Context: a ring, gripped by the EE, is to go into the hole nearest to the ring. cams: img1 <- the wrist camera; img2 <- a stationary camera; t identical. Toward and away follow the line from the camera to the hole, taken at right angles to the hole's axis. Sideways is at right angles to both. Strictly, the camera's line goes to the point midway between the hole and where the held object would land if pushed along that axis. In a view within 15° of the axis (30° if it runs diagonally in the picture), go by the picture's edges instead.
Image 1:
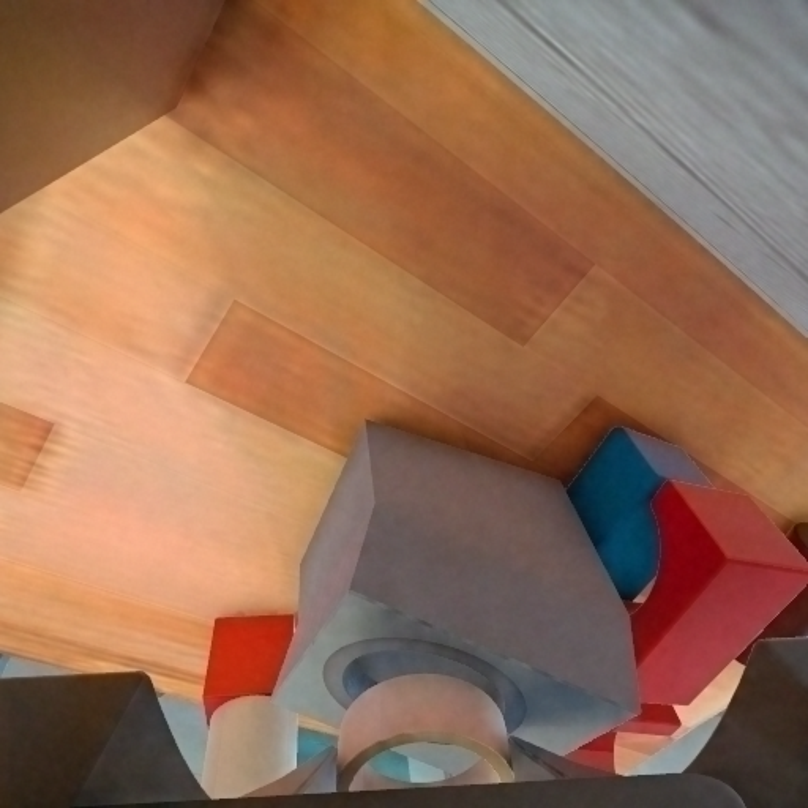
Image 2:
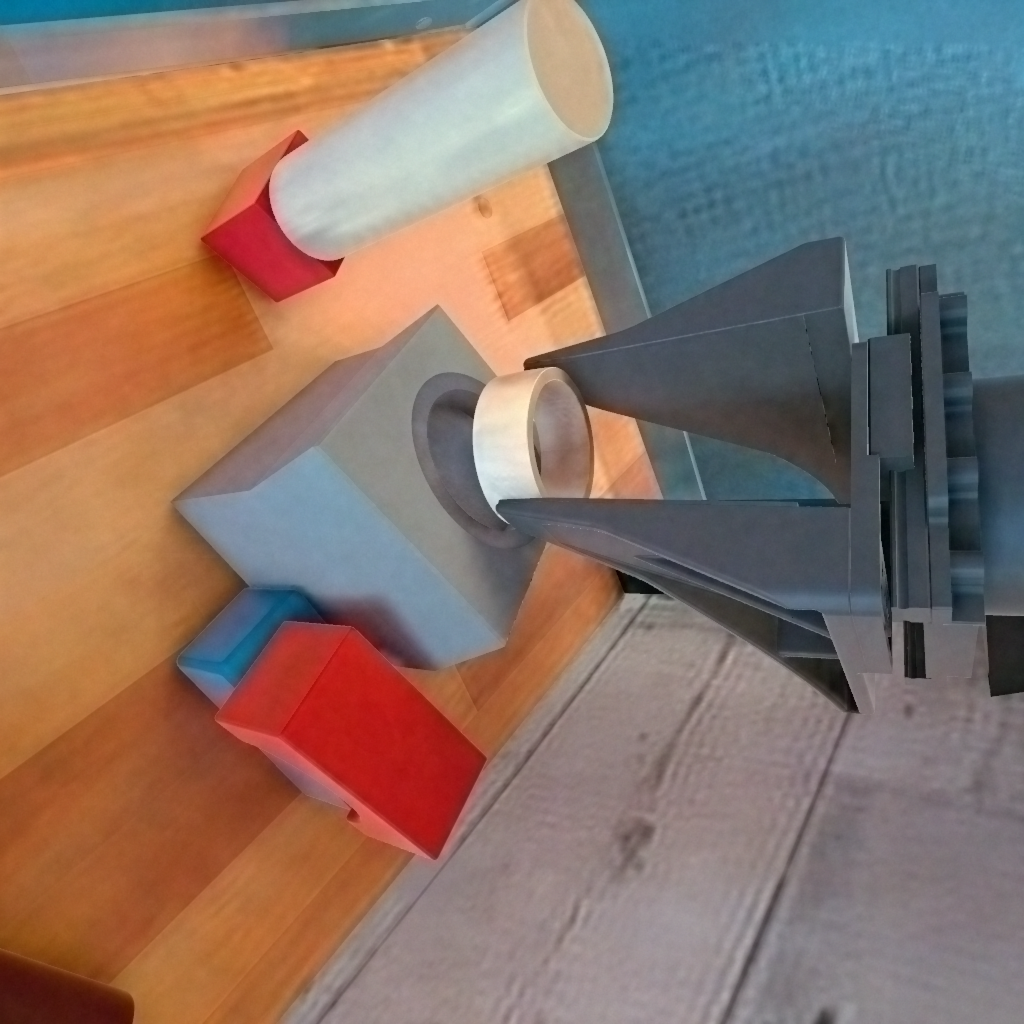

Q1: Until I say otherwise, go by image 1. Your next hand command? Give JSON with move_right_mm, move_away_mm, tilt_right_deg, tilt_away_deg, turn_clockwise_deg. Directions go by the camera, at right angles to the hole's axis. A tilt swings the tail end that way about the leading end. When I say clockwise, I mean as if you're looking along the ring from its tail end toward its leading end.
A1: {"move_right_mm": -1.6, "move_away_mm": 0.8, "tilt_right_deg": -10, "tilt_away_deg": 17, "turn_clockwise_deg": 0}
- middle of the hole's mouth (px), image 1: (421, 696)
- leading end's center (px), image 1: (422, 735)
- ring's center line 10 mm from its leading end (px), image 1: (424, 774)
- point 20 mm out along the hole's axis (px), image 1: (407, 782)
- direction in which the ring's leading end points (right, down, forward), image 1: [-0.02, -0.38, 0.92]
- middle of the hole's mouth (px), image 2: (484, 458)
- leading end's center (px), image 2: (512, 450)
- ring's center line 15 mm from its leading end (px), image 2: (563, 444)
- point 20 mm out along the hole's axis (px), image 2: (540, 427)
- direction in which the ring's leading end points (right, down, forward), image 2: [-0.87, 0.07, 0.49]
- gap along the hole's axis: 10 mm
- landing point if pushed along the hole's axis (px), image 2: (486, 465)
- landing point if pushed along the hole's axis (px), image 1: (428, 695)
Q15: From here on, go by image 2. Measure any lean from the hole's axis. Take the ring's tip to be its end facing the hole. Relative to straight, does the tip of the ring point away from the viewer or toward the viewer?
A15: toward
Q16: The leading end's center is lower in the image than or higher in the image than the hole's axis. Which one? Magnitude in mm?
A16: lower, 2 mm
